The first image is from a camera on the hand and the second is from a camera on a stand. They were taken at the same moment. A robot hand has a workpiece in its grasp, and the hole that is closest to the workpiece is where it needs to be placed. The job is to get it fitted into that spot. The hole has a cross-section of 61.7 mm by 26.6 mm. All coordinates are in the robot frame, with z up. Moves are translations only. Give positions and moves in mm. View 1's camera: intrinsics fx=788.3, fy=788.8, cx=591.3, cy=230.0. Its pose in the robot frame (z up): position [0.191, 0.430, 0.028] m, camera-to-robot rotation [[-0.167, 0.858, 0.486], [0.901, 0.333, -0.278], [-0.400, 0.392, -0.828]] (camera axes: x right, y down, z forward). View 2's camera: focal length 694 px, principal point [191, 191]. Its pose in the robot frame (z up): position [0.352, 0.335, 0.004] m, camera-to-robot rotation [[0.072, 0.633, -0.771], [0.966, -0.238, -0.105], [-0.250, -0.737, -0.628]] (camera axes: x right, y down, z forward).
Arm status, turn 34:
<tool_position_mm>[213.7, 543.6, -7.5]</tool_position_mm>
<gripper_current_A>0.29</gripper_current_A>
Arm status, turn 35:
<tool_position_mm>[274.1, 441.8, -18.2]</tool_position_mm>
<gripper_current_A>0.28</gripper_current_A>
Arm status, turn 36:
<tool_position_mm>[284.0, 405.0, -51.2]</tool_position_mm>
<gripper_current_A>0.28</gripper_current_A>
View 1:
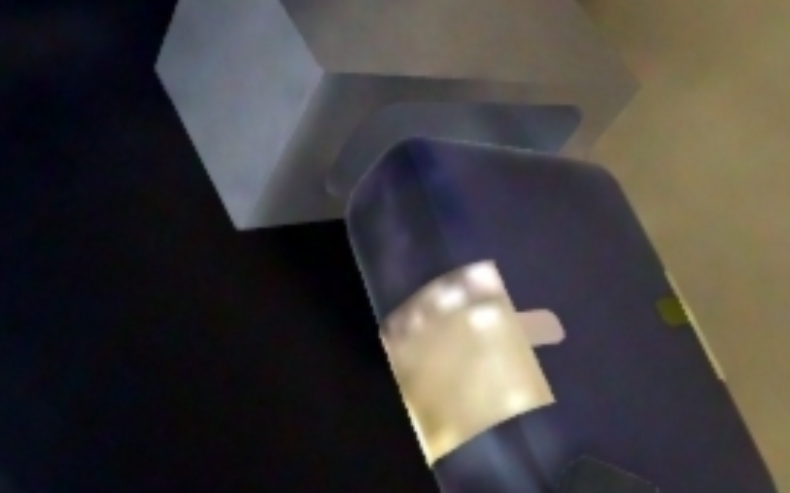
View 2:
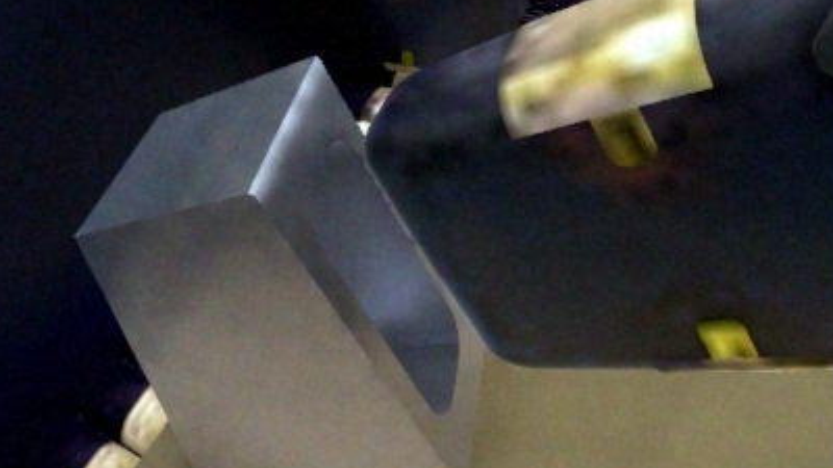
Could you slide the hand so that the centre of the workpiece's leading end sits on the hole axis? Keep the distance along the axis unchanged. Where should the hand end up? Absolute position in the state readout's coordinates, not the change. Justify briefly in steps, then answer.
Now at [284.0, 405.0, -51.2]
Move by [6.0, -0.5, -5.8]
x: 284.0 + 6.0 = 290.0
y: 405.0 - 0.5 = 404.5
z: -51.2 - 5.8 = -57.0
Final answer: [290.0, 404.5, -57.0]

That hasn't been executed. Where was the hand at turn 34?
[213.7, 543.6, -7.5]
